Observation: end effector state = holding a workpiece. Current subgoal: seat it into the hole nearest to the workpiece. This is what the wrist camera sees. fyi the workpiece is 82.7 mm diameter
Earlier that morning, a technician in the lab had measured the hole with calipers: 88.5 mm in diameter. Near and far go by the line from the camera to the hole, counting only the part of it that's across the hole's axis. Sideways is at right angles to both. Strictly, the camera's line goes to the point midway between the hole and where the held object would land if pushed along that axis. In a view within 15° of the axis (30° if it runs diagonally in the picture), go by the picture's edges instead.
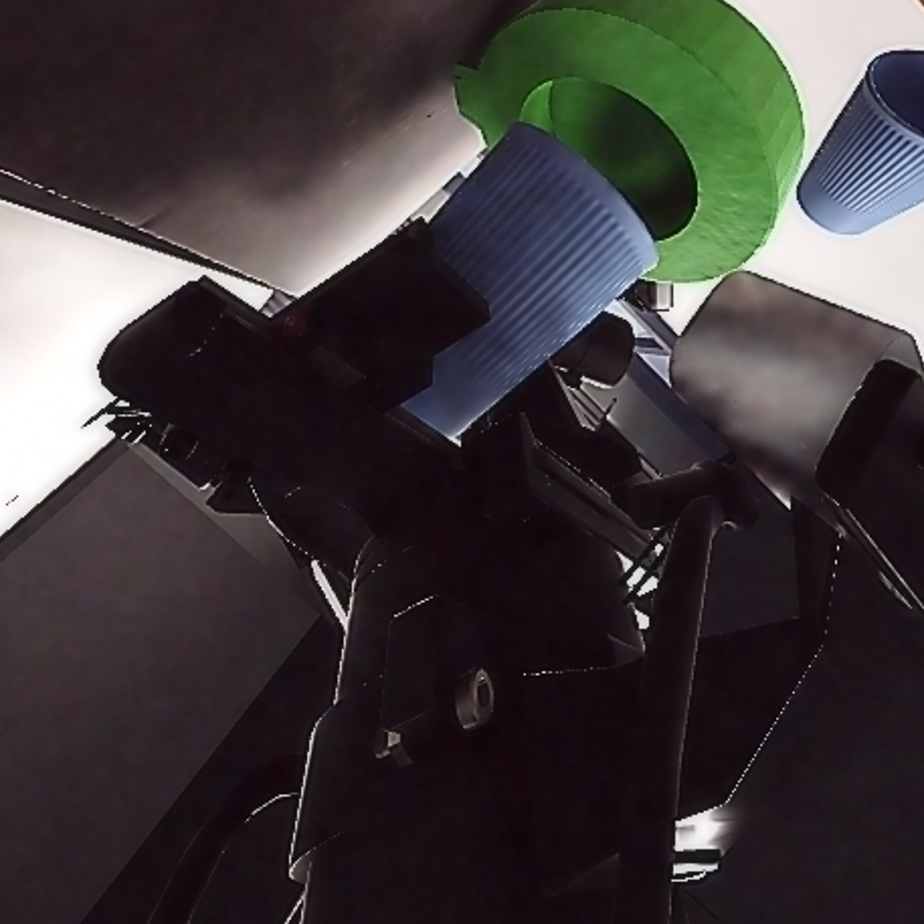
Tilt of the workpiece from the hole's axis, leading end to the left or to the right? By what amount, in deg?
Right, 4°
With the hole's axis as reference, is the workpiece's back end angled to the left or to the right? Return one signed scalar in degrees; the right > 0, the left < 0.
-4
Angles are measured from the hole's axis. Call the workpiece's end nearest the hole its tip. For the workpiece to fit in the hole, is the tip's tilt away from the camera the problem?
No
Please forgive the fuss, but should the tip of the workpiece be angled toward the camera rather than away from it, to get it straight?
No
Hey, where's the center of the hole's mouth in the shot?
(599, 168)
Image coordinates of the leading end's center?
(579, 195)
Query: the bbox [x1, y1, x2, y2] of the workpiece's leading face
[509, 119, 659, 266]
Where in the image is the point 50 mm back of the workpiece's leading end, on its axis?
(493, 283)
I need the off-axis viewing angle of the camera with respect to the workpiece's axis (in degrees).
75°
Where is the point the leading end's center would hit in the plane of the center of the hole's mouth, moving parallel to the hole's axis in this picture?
(602, 169)
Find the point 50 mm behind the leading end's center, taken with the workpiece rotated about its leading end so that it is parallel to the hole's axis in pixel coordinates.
(506, 283)
